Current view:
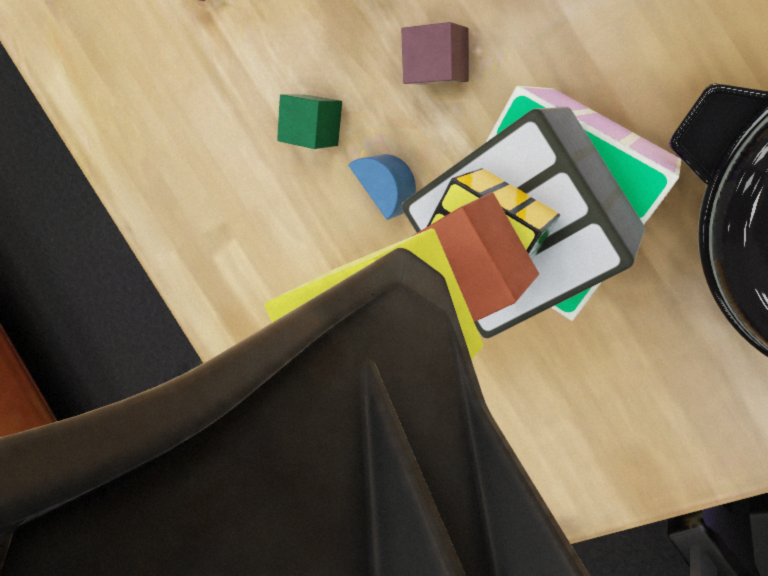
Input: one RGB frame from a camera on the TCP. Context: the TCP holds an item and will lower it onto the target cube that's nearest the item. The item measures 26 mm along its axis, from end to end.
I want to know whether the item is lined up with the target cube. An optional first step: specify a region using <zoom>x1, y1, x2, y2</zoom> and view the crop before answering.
<zoom>280, 150, 600, 470</zoom>
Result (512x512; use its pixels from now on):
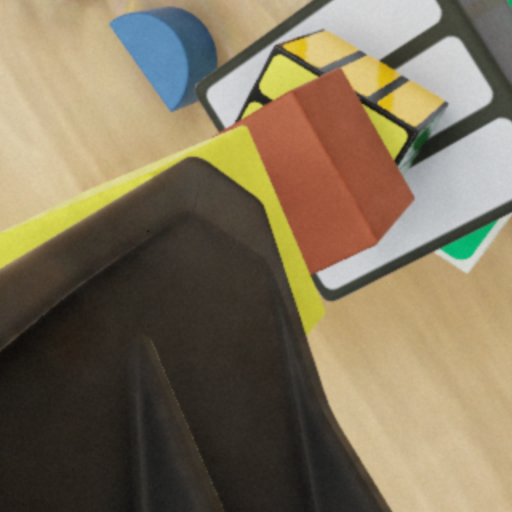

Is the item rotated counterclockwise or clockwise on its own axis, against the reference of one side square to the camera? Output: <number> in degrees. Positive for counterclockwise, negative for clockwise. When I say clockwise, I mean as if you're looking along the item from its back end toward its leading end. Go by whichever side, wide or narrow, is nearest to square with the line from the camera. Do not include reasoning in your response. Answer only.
-15

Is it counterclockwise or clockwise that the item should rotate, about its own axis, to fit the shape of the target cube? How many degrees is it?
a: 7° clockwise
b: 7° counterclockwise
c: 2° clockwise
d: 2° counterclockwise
b

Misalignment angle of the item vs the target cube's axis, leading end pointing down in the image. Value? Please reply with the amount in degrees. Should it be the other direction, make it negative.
0
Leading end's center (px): (202, 248)
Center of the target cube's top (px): (263, 205)
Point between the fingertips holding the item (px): (122, 237)
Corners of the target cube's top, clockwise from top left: (156, 169), (290, 88), (379, 245), (238, 310)
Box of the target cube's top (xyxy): [156, 88, 379, 310]
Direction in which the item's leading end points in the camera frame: [0.44, -0.28, 0.85]
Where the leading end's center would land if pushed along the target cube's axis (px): (264, 203)
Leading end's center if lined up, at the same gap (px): (201, 250)
